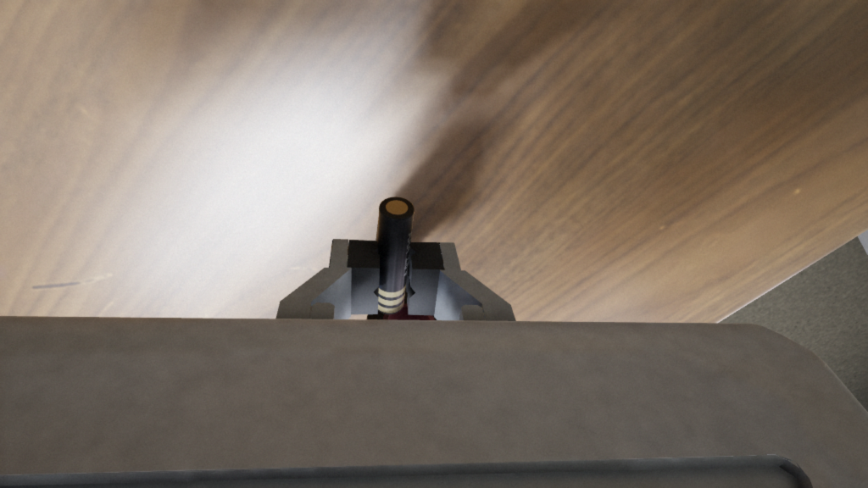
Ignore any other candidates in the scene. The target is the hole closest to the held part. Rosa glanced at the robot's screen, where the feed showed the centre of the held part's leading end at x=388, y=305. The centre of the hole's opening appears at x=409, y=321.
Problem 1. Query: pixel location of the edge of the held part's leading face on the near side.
x=386, y=316
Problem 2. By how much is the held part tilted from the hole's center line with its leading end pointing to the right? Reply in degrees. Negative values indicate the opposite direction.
2
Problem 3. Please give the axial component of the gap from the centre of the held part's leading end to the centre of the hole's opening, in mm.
2.8 mm
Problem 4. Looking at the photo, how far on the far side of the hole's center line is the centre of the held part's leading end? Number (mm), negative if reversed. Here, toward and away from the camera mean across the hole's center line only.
3.4
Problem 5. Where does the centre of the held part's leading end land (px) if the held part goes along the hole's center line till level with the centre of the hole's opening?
x=387, y=311
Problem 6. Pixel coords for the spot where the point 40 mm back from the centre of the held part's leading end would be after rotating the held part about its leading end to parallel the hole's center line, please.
x=403, y=206
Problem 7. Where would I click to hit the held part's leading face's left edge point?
x=374, y=303
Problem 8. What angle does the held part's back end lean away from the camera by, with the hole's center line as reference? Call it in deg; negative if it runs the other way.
-10
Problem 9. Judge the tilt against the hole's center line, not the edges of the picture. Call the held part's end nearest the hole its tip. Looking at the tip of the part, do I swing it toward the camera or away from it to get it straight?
Toward
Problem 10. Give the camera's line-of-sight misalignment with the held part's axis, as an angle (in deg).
39°
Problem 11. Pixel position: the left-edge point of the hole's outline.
x=388, y=317
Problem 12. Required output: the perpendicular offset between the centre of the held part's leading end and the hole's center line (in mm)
8.6 mm
